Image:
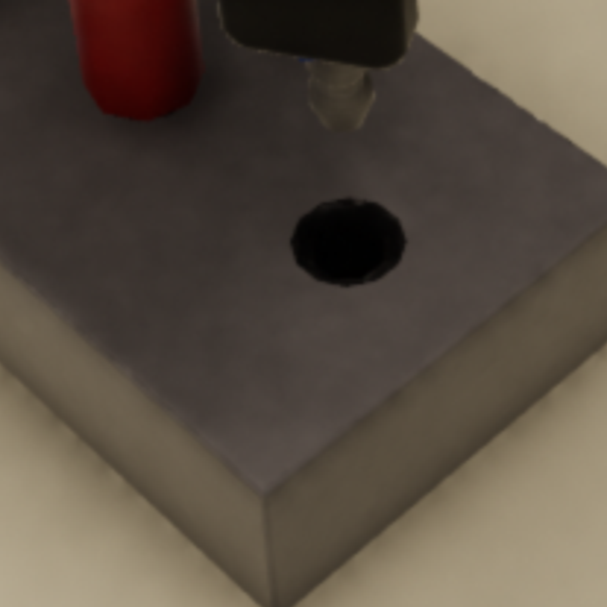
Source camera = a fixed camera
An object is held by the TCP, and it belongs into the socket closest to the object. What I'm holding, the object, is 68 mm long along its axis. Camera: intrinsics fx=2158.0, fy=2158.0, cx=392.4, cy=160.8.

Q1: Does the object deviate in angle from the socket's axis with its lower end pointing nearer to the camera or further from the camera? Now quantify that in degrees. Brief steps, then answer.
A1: If it were straight, the object would be seen about 43° from end-on
It's seen about 44° from end-on
Its back end leans 44 - 43 = 1° further from the camera, so its lower end points nearer to the camera
Answer: 1° nearer
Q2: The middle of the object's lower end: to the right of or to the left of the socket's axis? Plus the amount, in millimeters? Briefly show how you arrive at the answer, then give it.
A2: Lower end at (343, 119), socket at (348, 241)
Gap along the axis ≈ 23.7 mm
Pushed straight in, it lands at (348, 242)
Its miss has a component of 0.5 px to the right
Scale that way ≈ 7.53 px/mm
Offset = 0.5 / 7.53 = 0.1 mm
Answer: 0.1 mm right
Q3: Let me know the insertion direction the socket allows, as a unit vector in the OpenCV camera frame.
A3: [0.01, 0.67, 0.74]
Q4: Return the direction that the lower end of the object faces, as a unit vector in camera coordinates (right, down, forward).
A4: [0.05, 0.67, 0.74]
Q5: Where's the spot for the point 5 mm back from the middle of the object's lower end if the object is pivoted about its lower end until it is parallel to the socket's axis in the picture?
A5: (342, 92)
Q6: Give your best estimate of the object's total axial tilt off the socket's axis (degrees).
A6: 2
